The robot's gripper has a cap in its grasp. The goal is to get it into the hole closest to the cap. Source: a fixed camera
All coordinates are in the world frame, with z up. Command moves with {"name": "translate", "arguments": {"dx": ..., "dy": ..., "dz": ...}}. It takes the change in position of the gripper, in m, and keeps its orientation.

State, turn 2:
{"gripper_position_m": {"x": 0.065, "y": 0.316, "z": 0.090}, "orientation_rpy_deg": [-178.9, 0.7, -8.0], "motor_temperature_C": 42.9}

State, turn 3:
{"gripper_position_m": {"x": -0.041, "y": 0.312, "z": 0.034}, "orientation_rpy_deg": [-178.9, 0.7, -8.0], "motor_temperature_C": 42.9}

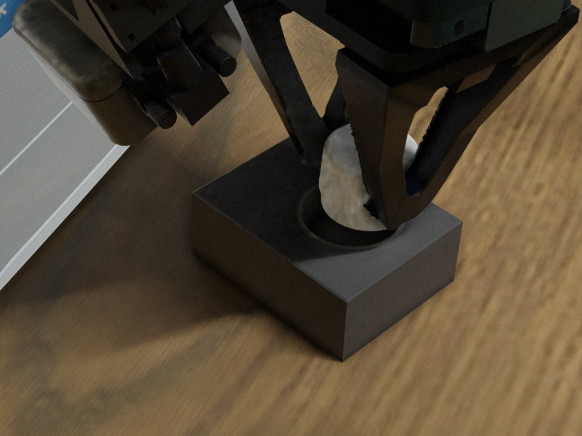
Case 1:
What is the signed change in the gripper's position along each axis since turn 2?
{"x": -0.106, "y": -0.004, "z": -0.056}
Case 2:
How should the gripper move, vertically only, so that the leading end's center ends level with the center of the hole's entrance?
{"name": "translate", "arguments": {"dx": 0.000, "dy": 0.000, "dz": -0.002}}
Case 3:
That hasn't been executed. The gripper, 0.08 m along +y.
{"name": "translate", "arguments": {"dx": 0.000, "dy": 0.080, "dz": 0.000}}
